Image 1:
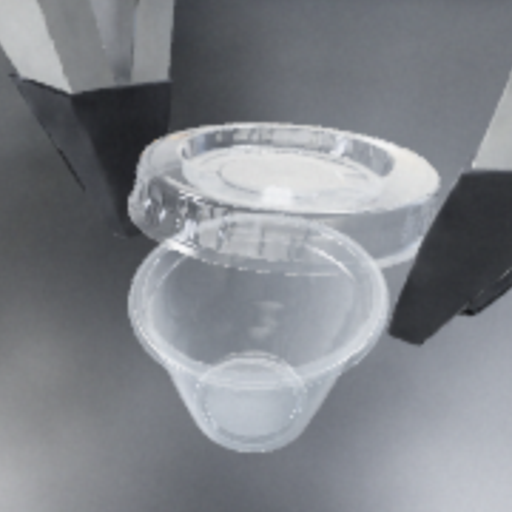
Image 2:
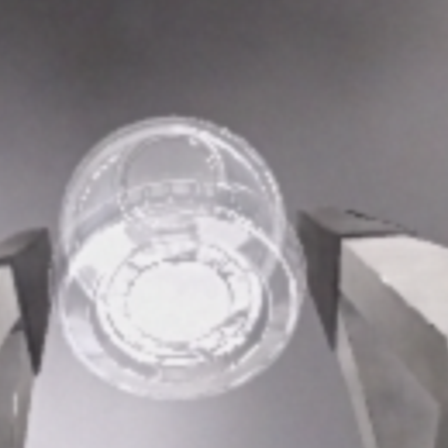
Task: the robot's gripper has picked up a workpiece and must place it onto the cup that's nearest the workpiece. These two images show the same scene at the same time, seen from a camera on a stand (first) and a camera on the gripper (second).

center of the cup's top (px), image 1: (252, 284)
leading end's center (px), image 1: (275, 203)
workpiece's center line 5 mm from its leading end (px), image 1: (280, 172)
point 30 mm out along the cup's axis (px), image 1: (256, 103)
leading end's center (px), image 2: (177, 287)
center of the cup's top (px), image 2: (172, 230)
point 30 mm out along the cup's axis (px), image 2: (175, 289)
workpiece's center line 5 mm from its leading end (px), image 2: (179, 303)
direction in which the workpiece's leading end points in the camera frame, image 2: [-0.06, -0.58, 0.81]
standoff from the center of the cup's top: 12 mm
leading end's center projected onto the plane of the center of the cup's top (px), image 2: (176, 265)
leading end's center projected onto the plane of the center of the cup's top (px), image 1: (271, 260)
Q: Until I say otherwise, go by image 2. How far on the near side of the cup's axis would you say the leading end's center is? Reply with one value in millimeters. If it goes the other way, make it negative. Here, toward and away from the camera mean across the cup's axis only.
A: -7
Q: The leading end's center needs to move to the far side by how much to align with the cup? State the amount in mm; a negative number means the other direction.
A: -7
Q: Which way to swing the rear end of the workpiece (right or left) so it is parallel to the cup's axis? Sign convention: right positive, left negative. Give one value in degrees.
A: -1
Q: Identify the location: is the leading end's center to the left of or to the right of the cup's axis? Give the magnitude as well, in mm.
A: right, 1 mm
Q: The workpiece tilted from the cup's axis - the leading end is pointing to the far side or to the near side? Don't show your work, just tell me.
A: near side
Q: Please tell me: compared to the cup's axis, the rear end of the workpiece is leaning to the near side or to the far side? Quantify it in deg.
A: far side, 14°
